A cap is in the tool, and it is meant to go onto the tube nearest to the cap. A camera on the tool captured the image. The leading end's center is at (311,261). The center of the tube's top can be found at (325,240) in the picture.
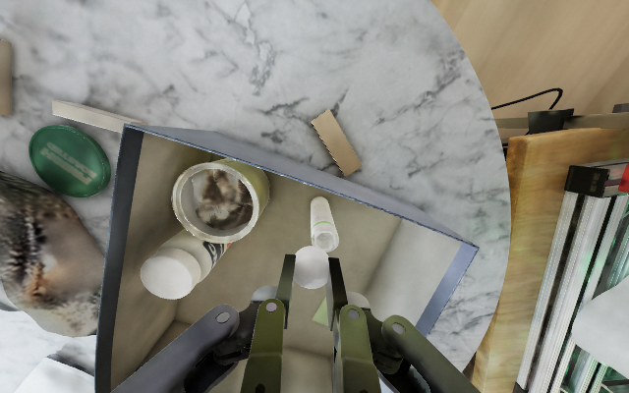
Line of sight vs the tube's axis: 30 deg
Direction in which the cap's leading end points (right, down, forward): [-0.03, -0.27, 0.96]
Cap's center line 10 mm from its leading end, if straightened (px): (311,270)
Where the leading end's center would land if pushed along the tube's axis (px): (311,238)
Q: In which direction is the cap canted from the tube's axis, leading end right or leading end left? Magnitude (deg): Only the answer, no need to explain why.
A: 1 deg left
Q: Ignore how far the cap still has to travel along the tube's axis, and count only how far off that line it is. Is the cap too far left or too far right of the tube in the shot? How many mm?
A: Left, 11.8 mm
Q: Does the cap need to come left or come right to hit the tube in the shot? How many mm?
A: Right, 11.8 mm
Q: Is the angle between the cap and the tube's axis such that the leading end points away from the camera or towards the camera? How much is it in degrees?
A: 1 deg away
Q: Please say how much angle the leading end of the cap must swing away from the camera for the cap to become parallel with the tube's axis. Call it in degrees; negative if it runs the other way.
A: -1
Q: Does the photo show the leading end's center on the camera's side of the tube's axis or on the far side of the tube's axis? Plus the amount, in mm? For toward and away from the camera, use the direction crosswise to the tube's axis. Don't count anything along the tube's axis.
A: 3.5 mm to the camera's side
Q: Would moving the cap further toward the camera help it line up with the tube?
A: No
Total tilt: 1 deg
